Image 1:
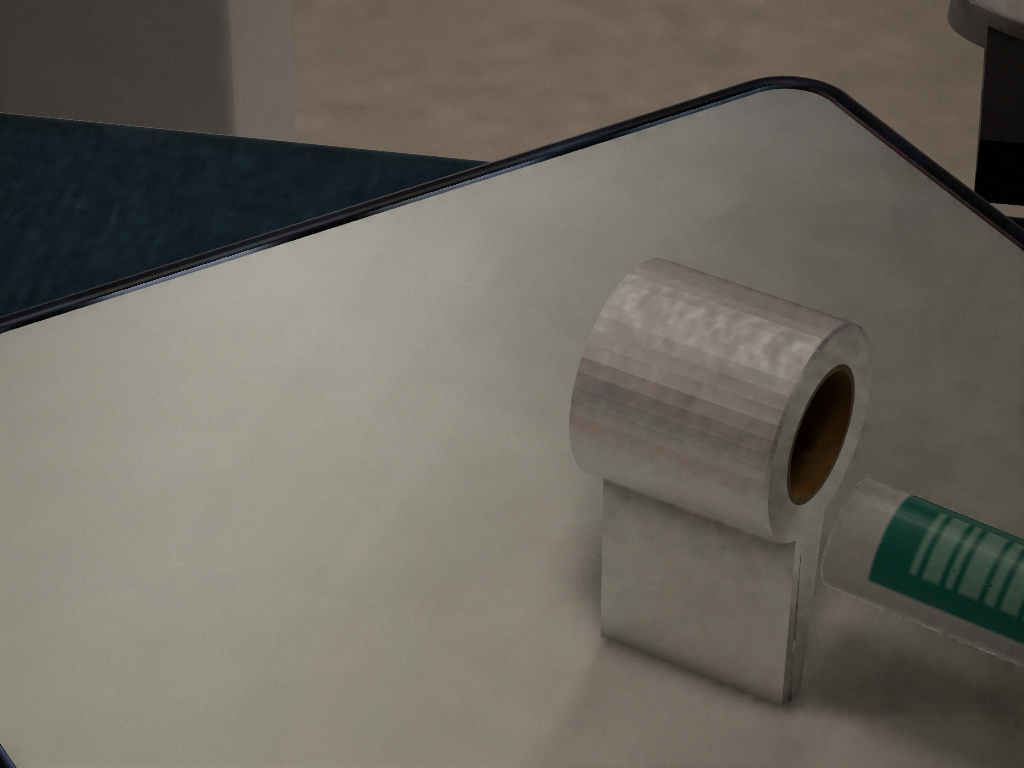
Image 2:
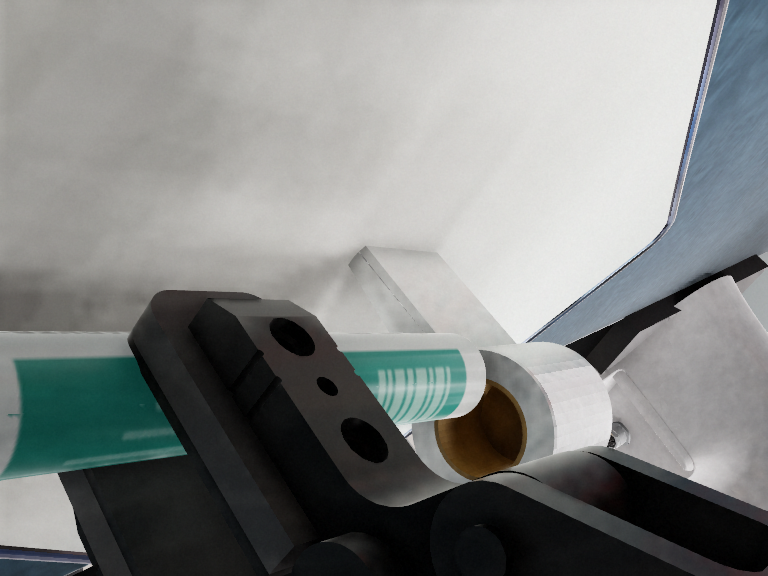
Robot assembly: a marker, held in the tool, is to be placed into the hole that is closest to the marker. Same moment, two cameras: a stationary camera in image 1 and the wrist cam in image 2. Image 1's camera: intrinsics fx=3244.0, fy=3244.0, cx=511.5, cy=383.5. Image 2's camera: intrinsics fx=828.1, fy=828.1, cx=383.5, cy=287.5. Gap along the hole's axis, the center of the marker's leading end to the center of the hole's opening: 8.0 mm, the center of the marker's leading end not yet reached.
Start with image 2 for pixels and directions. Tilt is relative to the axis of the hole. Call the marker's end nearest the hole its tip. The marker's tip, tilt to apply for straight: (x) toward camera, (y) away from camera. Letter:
y
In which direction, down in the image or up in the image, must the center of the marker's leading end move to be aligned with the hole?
Down
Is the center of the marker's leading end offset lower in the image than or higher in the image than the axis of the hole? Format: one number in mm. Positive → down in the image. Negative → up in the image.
-12.0
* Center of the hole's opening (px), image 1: x=821, y=434
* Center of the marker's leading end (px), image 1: x=845, y=530
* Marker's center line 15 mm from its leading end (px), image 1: x=939, y=568
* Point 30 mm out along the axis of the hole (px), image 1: x=1009, y=501
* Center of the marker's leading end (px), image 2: x=451, y=375
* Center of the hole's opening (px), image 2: x=479, y=429
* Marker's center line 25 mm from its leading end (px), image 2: x=373, y=380
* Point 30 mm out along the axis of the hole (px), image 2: x=400, y=451
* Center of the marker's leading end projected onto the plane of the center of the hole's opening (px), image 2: x=470, y=372
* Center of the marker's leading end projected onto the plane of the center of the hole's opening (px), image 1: x=796, y=512
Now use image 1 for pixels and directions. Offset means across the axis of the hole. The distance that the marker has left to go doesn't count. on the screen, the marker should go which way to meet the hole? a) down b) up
b
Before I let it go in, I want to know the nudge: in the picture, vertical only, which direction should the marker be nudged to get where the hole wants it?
Up
